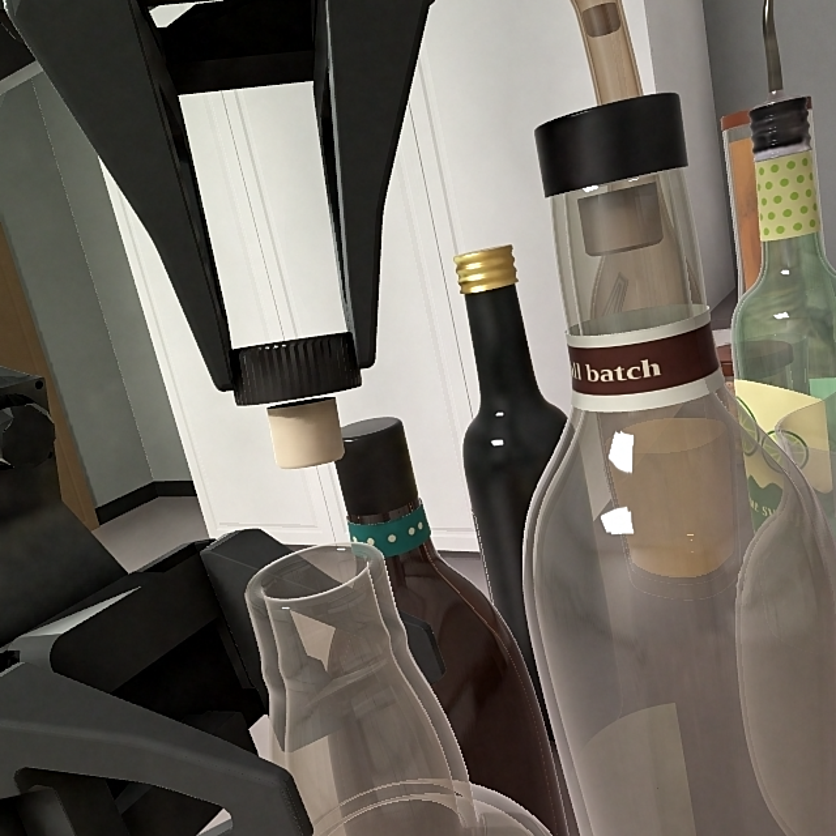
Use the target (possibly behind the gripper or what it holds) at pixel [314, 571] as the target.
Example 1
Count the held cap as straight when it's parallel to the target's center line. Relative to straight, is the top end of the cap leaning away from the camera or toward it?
It leans 5.7 degrees away from the camera.
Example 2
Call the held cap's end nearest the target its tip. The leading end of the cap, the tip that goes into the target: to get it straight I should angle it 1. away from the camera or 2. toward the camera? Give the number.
1
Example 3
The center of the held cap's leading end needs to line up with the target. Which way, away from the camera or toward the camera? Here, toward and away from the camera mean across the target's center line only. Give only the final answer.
Toward
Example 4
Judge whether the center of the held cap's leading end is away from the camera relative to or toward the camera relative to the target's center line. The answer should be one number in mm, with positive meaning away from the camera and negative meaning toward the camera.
13.6
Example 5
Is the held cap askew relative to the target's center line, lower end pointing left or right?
Left
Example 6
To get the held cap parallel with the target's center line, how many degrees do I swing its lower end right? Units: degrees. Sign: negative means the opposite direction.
4.7
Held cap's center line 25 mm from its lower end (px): (292, 351)
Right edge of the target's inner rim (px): (366, 556)
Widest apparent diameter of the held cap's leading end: 69 px
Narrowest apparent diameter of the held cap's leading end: 10 px
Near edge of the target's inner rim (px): (318, 593)
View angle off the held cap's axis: 81.7°
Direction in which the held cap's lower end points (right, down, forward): [0.15, 0.98, 0.11]
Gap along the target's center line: 19.9 mm
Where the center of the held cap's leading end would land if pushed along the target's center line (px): (332, 543)
